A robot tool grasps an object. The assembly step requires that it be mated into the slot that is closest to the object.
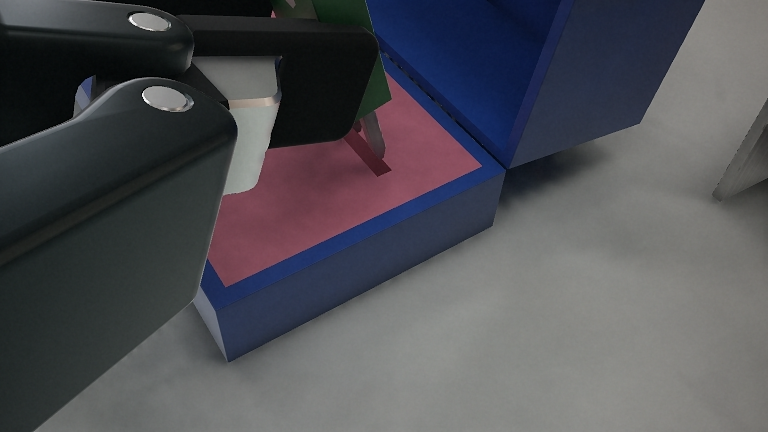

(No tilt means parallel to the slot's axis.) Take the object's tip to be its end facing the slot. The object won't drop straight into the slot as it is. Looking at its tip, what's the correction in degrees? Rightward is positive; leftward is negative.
-14°

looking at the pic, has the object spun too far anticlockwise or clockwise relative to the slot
clockwise

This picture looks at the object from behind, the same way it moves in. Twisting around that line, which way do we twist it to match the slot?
Counterclockwise.

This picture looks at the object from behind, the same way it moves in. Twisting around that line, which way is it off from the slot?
Clockwise.

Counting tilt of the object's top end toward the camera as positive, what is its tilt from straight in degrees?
8°

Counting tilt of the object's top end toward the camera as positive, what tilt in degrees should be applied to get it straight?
-8°
